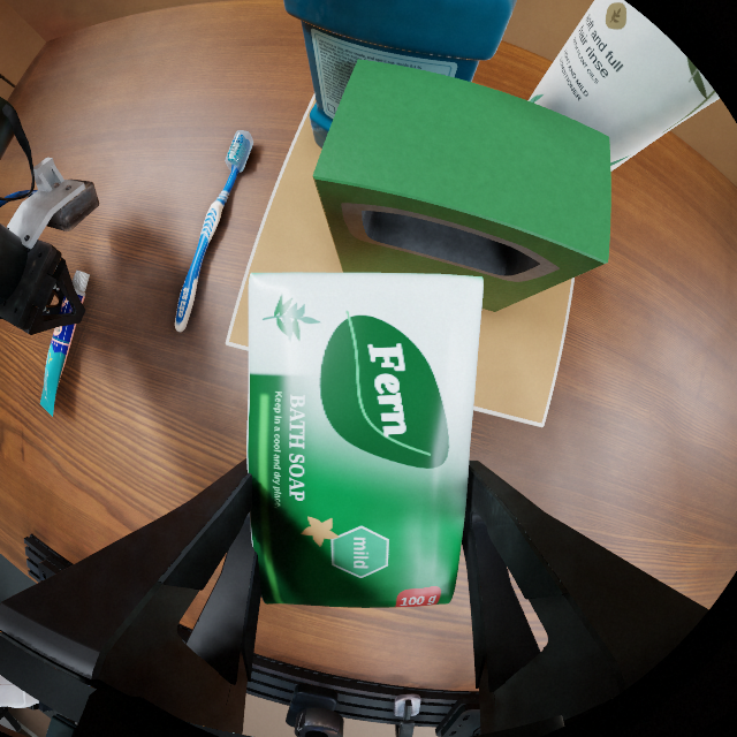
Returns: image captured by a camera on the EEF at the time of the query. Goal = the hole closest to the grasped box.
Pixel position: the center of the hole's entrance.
[449, 245]
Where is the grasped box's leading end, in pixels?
[367, 276]
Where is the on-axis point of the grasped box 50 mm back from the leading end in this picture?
[364, 470]
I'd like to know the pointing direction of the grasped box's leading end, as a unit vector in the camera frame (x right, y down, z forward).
[0.02, -1.00, -0.03]
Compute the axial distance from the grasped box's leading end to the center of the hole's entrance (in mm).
21.2 mm
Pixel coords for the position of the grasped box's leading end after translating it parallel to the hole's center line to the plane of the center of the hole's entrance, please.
[386, 203]
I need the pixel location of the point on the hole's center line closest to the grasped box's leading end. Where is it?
[435, 308]
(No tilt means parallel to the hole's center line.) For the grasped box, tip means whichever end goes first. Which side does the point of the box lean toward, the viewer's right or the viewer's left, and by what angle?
The viewer's left, 13°
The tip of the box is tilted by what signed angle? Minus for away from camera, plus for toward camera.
+2°
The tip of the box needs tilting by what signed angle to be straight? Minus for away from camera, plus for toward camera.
-2°
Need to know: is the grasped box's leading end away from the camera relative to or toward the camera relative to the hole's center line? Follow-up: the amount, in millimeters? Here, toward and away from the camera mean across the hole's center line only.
toward, 19.8 mm
